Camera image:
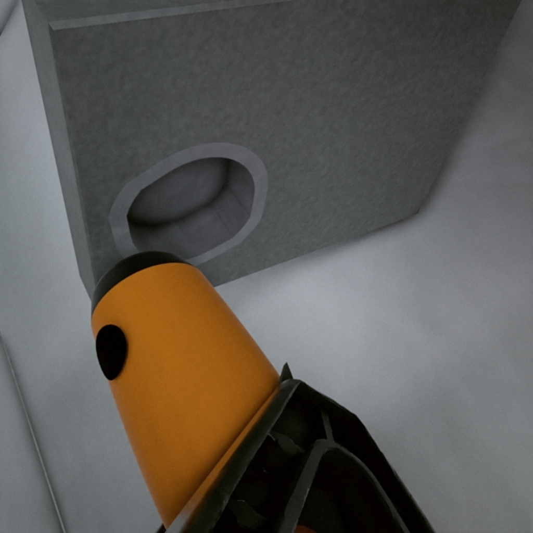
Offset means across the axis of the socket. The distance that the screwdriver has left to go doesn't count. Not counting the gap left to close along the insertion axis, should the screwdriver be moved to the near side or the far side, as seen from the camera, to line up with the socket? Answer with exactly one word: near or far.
far
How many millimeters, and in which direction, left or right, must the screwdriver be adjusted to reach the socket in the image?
16.7 mm, right
